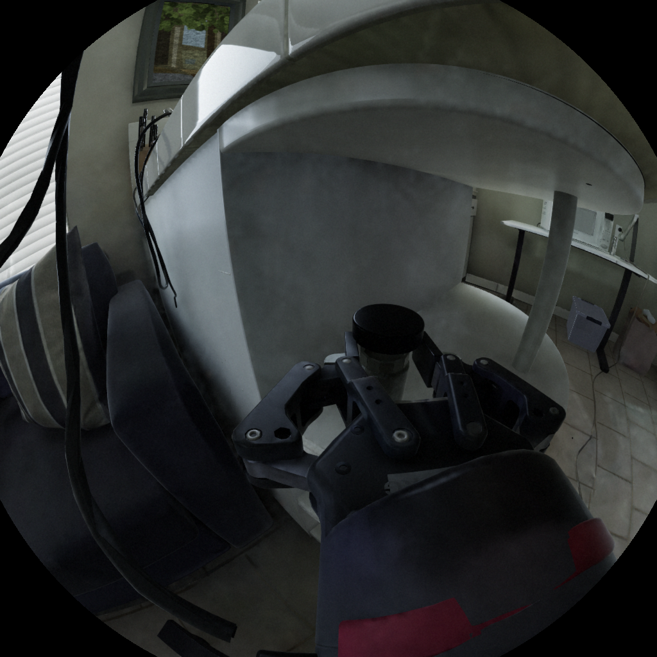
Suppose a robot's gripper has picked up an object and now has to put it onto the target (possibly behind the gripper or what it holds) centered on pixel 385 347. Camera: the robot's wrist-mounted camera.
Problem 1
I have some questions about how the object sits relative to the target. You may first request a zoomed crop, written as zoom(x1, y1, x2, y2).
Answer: zoom(300, 280, 480, 460)
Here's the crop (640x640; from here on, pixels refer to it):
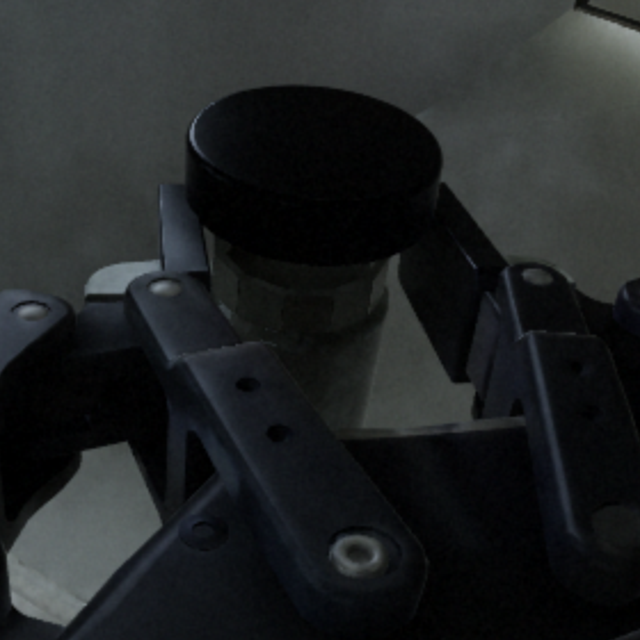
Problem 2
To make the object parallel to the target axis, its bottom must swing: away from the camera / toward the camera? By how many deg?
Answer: 1.2° away
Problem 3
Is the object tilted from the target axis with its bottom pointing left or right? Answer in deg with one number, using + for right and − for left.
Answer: -0.2
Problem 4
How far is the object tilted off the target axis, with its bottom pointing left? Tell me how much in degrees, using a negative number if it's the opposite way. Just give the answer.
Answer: 0.2
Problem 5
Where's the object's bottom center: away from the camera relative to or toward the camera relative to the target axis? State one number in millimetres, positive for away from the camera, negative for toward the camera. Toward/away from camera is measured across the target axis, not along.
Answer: -24.9
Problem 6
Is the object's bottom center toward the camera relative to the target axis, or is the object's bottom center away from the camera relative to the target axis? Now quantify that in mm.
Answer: 24.9 mm toward
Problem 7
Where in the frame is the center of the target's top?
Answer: [302, 241]
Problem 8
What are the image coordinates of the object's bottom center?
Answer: [310, 194]
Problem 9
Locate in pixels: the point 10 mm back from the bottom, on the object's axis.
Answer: [315, 145]
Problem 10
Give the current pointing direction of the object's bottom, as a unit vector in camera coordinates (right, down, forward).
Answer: [0.02, 0.87, 0.49]
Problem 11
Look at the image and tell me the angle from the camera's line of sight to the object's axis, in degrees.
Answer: 59.7
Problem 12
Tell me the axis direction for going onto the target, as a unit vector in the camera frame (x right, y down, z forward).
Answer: [0.03, 0.86, 0.51]
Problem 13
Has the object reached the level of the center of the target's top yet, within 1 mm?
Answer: no
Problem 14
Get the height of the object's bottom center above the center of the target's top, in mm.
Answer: 27.3
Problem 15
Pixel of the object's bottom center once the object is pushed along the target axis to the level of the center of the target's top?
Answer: [296, 312]
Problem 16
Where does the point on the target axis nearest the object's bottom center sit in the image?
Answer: [313, 130]
